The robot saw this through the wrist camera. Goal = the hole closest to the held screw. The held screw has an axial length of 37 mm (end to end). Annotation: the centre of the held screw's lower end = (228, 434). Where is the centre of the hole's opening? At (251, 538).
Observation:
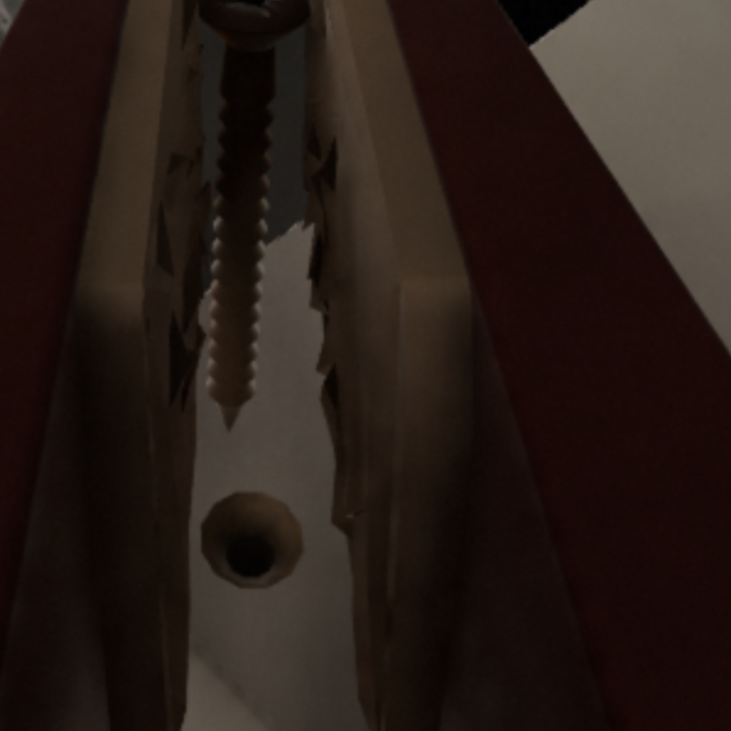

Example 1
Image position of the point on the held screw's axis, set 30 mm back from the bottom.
(247, 91)
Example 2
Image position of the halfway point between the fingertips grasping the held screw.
(251, 38)
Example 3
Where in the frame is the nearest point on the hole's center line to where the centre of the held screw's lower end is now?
(256, 483)
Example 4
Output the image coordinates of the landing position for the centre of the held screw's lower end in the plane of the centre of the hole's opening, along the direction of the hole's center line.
(224, 488)
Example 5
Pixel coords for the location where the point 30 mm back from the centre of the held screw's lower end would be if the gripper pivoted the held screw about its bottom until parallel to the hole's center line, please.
(248, 116)
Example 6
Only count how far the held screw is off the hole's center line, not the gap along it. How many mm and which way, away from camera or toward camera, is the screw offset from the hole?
3.9 mm away from the camera.
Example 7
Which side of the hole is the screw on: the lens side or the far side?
the far side
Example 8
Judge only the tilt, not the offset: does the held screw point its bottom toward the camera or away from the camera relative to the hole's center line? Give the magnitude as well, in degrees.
Toward, 5.0 degrees
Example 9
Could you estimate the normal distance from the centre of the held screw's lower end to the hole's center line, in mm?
4.5 mm
